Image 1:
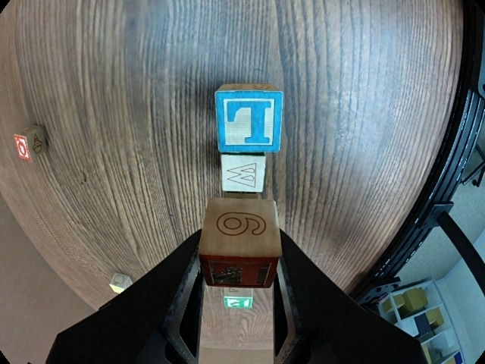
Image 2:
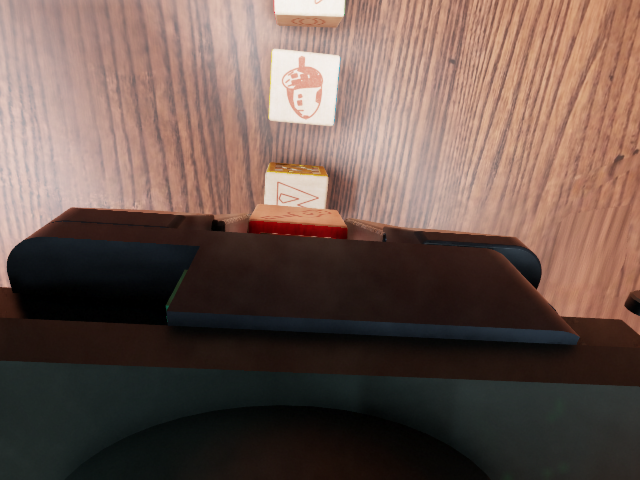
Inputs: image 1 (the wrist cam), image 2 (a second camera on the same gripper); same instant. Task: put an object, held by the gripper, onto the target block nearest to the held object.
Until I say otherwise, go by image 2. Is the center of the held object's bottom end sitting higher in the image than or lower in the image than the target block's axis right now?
lower
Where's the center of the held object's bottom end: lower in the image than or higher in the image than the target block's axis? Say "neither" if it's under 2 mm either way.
lower
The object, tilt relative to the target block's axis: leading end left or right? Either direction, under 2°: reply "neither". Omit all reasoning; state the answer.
neither
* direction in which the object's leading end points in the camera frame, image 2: [-0.06, -0.24, 0.97]
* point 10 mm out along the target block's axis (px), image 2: (295, 209)
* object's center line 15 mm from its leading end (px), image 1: (240, 245)
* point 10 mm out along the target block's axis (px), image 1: (242, 182)
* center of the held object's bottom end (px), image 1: (241, 219)
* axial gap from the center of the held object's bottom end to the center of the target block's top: 48.0 mm
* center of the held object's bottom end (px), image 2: (294, 245)
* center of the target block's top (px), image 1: (242, 174)
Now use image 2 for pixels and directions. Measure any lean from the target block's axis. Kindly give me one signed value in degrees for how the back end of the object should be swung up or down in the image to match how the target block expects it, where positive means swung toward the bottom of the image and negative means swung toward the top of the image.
+5°
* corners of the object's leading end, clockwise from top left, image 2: (256, 202), (338, 209), (330, 286), (252, 281)
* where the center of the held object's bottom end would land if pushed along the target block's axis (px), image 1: (243, 170)
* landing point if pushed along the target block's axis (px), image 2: (294, 211)
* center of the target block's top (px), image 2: (295, 204)
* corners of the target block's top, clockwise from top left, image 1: (220, 154), (266, 155), (262, 192), (221, 191)
